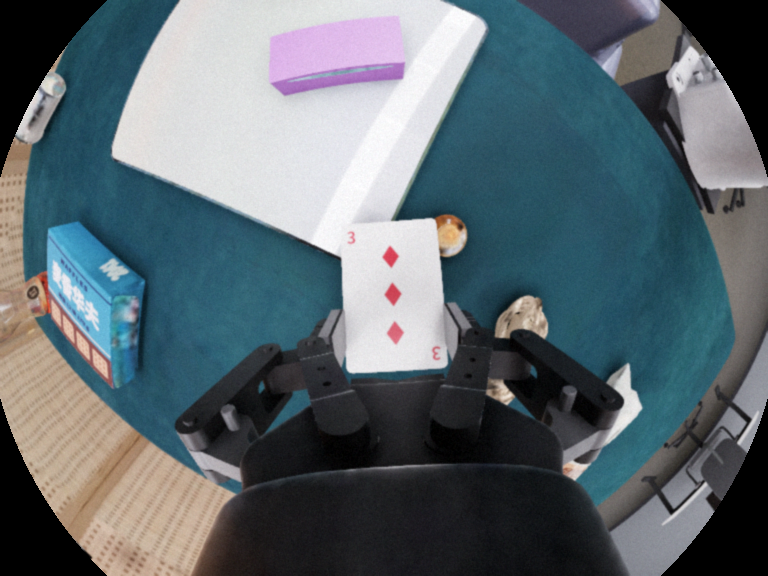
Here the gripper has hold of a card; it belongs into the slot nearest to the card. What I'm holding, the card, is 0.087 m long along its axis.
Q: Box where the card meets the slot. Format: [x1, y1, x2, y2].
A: [200, 0, 670, 470]
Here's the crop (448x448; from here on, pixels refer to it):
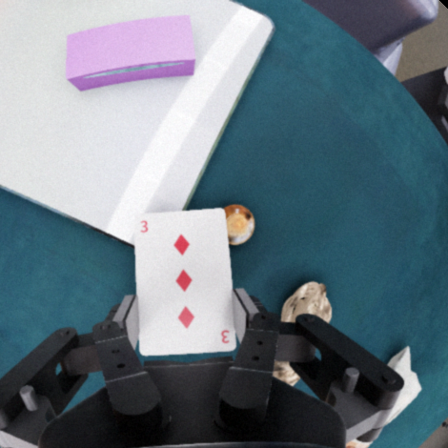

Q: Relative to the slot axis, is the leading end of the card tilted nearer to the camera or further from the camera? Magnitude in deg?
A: further, 26°

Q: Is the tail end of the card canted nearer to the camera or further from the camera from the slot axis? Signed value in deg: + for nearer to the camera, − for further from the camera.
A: 26

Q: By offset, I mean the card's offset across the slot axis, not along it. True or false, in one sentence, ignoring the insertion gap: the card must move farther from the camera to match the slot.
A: True, it must move farther from the camera.

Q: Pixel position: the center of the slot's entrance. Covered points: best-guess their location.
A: (133, 69)

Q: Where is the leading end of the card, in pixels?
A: (179, 210)

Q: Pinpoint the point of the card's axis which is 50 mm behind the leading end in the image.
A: (184, 290)

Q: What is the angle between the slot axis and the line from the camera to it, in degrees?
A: 62°

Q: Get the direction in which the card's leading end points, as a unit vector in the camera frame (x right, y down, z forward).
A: [-0.06, -0.99, 0.14]

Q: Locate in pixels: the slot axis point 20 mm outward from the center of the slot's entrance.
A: (134, 94)

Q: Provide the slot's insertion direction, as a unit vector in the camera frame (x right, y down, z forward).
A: [-0.08, -0.95, -0.31]

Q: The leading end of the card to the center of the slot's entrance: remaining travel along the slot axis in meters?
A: 0.1004 m

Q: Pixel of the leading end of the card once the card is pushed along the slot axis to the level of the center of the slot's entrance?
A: (167, 63)

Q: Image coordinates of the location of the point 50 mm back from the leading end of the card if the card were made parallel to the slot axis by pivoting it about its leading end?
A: (184, 285)
